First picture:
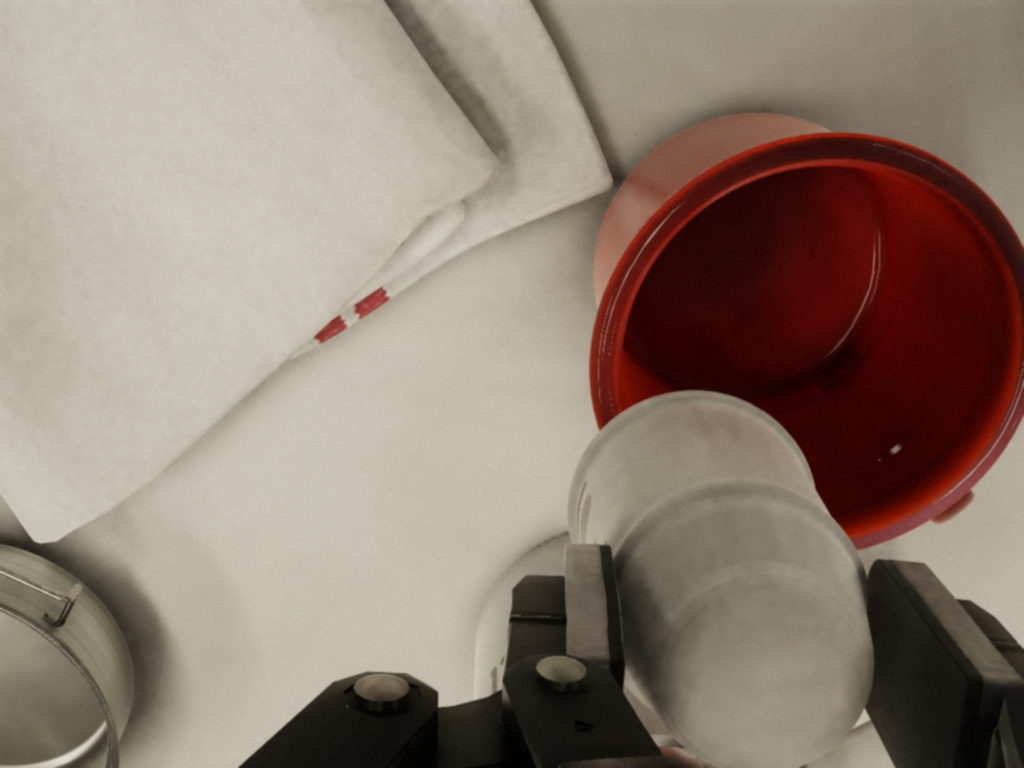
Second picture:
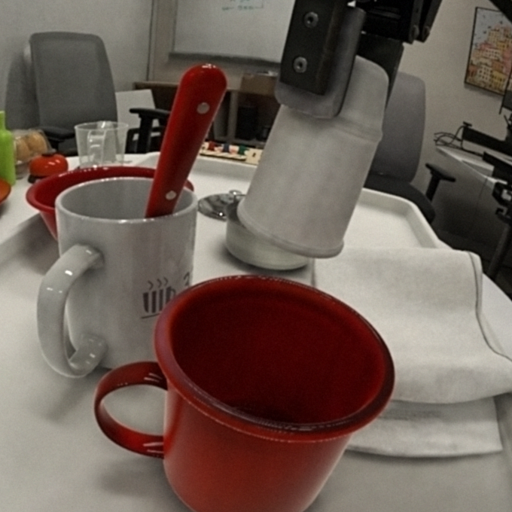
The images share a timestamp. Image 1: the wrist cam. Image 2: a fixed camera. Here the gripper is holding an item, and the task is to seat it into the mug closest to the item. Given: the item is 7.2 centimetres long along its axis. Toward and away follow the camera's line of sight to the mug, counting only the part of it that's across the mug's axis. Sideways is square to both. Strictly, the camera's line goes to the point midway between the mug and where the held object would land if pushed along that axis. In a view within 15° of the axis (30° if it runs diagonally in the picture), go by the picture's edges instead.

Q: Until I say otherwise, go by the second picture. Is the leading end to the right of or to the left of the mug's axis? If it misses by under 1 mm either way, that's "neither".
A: left
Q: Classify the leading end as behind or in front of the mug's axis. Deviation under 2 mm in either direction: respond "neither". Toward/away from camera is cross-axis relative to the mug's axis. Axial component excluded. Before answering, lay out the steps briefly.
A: The second picture: leading end at (290, 227), mug at (280, 335)
The first picture: leading end at (690, 510), mug at (813, 362)
Let g be the gap along the axis, d the offset away from the second picture's camera, and s the offset to the right in the second picture
s ≈ -5.4 mm
In the second picture it looks 43.3 mm out along the axis: 0.81 g + 0.58 d + 0.01 s = 43.3
In the first picture it looks -33.8 mm across the axis (right is positive): -0.96 d + 0.26 s = -33.8
Solving: g = 29.4 mm, d = 33.7 mm
So: behind
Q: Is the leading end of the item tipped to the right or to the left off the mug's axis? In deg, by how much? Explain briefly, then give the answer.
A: Leading end at (290, 227)
30 mm back along its center line: (316, 160)
If it were straight, that would be at (303, 155)
The difference has a component of 13.4 px to the right
At about 2.66 px/mm, that's 13.4 / 2.66 = 5.0 mm
Its tail end leans asin(5.0 / 30) = 10° that way, so its leading end points to the left
So: left, 10°
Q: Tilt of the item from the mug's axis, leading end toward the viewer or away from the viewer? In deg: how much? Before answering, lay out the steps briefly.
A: If it were straight, the item would be seen about 70° from end-on
It's seen about 68° from end-on
Its tail end leans 70 - 68 = 2° toward the viewer, so its leading end points away from the viewer
So: away, 2°
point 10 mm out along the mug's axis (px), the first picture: (826, 380)
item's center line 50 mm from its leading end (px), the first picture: (736, 614)
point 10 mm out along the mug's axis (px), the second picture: (286, 313)
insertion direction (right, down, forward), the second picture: [-0.08, 0.81, 0.57]
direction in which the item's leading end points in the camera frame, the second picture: [-0.22, 0.74, 0.63]
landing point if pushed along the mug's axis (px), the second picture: (277, 288)
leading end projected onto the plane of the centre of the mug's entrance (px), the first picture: (668, 446)
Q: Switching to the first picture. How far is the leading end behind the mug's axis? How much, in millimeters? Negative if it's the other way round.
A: 2.1
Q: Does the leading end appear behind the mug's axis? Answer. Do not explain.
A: yes
